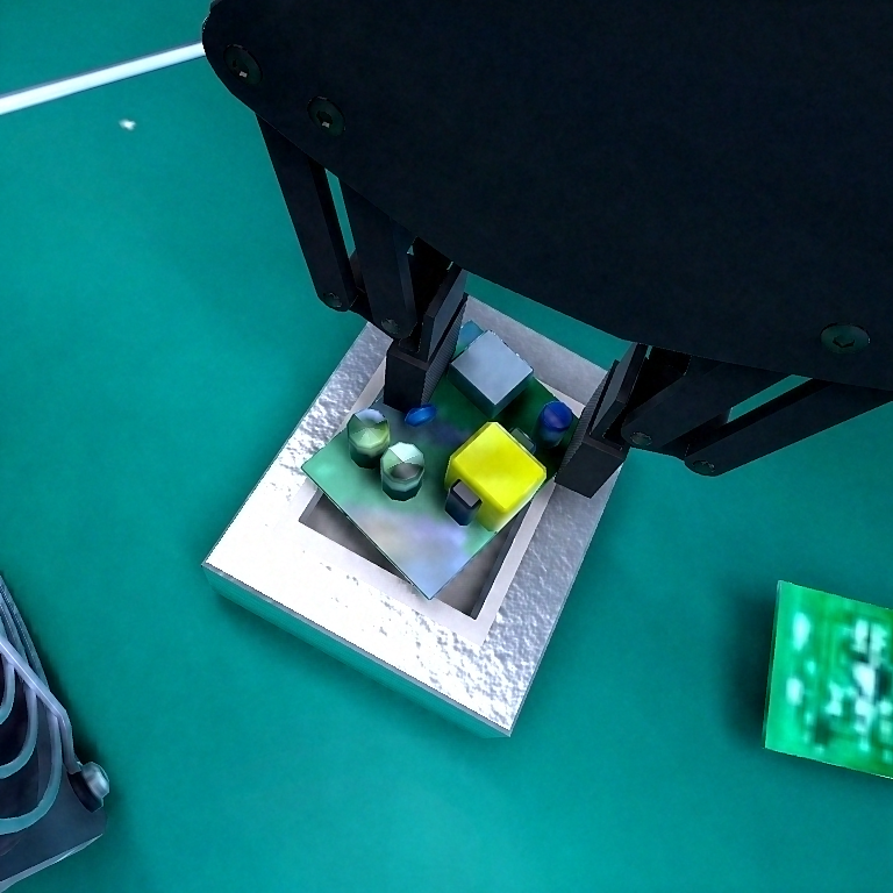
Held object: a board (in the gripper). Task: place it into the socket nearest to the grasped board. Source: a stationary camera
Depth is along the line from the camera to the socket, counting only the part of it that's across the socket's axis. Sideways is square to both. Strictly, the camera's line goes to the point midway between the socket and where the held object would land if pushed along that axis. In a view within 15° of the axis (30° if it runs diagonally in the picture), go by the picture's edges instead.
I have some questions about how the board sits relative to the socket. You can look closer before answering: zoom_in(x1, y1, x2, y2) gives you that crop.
zoom_in(290, 240, 760, 710)
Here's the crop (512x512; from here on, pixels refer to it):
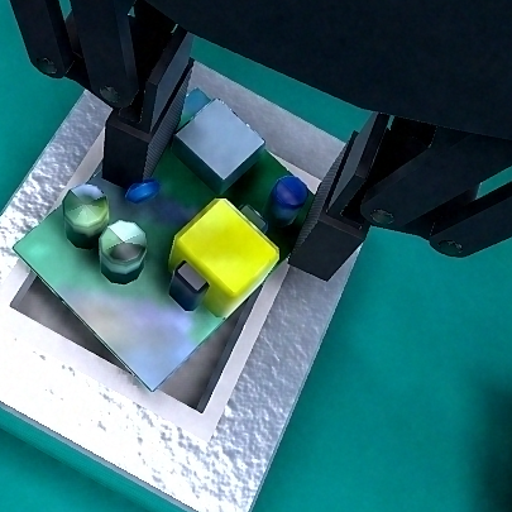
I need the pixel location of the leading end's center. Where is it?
(175, 230)
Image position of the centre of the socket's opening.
(169, 244)
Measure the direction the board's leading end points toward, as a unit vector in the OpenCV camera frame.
[-0.08, 0.33, 0.94]
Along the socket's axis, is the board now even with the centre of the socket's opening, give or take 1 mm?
no
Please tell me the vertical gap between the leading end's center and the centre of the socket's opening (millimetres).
7
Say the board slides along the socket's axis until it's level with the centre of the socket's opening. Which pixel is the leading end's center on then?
(168, 244)
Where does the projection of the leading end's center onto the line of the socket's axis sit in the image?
(176, 231)
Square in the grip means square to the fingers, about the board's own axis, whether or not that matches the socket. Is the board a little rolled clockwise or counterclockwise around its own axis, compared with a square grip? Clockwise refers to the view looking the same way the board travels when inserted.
clockwise
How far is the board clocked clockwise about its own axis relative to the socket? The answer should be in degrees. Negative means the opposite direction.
18
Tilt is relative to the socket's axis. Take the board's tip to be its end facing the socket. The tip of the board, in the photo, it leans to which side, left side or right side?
right
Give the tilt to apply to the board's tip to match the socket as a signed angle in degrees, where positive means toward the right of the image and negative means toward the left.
-5°
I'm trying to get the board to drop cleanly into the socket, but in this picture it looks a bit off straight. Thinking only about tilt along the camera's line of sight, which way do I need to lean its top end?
Away from the camera
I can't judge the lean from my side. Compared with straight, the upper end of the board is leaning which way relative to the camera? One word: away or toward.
toward
